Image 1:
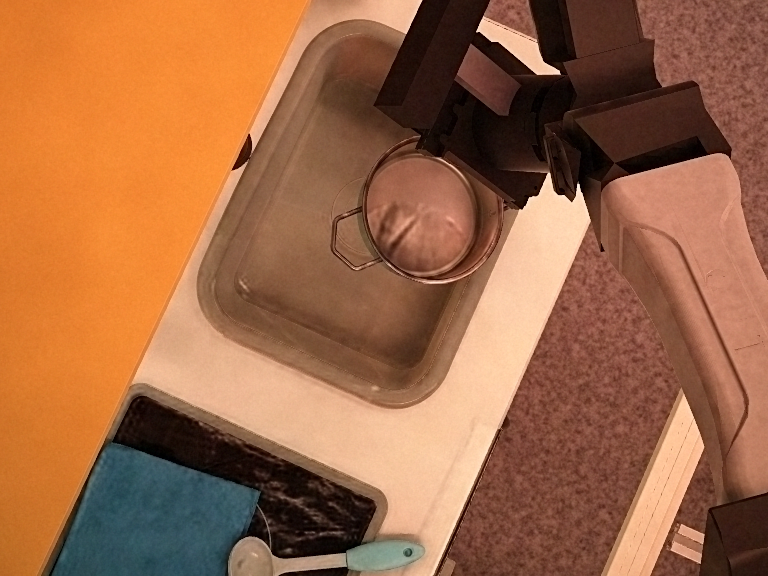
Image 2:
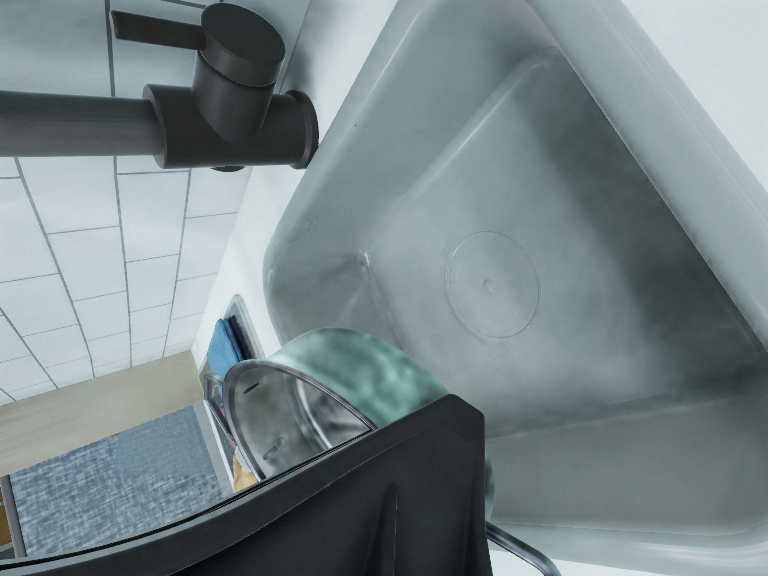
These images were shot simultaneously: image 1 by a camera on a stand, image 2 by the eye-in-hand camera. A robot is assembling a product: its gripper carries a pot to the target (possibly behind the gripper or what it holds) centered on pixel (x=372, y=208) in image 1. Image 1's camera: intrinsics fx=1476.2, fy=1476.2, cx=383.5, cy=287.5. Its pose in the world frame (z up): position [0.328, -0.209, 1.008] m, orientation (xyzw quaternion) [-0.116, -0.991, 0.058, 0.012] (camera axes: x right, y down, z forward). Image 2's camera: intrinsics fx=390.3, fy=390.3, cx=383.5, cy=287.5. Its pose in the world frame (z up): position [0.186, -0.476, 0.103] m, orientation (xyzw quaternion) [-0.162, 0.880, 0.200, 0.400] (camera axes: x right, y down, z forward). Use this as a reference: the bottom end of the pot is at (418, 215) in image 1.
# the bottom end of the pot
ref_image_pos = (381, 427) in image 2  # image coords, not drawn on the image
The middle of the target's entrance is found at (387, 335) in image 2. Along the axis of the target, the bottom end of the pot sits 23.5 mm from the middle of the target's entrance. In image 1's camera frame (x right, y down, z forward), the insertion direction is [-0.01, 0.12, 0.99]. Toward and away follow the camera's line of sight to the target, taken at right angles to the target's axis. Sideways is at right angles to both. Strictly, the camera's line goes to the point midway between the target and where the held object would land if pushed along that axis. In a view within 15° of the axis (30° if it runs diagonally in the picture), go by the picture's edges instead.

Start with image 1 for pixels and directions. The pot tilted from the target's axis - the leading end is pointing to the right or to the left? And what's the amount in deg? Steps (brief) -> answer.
Leading end at (418, 215)
30 mm back along its center line: (433, 209)
If it were straight, that would be at (420, 207)
The difference has a component of 13.6 px to the right
At about 1.53 px/mm, that's 13.6 / 1.53 = 8.9 mm
Its rear end leans asin(8.9 / 30) = 17° that way, so its leading end points to the left
Answer: 17° left
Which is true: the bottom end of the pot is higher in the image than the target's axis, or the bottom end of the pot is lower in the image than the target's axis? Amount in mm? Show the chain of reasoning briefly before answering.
Leading end at (418, 215), target at (372, 208)
Gap along the axis ≈ 23.5 mm
Pushed straight in, it lands at (417, 220)
Its miss has a component of 12.4 px toward the bottom of the picture
Scale that way ≈ 1.43 px/mm
Offset = 12.4 / 1.43 = 8.7 mm
Answer: 8.7 mm lower
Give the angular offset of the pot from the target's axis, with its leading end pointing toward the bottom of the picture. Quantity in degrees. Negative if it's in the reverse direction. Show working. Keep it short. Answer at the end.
Leading end at (418, 215)
30 mm back along its center line: (433, 209)
If it were straight, that would be at (420, 207)
The difference has a component of 1.5 px toward the bottom of the picture
At about 1.51 px/mm, that's 1.5 / 1.51 = 1.0 mm
Its rear end leans asin(1.0 / 30) = 2° that way, so its leading end points toward the top of the picture
Answer: -2
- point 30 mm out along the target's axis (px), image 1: (373, 200)
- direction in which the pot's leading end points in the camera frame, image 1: [-0.31, 0.08, 0.95]
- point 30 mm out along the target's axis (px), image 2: (327, 358)
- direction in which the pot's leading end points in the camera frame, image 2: [0.57, -0.42, 0.70]
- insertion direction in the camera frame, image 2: [0.77, -0.22, 0.60]
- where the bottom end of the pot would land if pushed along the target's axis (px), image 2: (425, 402)
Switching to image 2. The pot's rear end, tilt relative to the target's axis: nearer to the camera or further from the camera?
nearer
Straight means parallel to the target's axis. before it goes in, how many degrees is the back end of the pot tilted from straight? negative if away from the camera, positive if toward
+6°
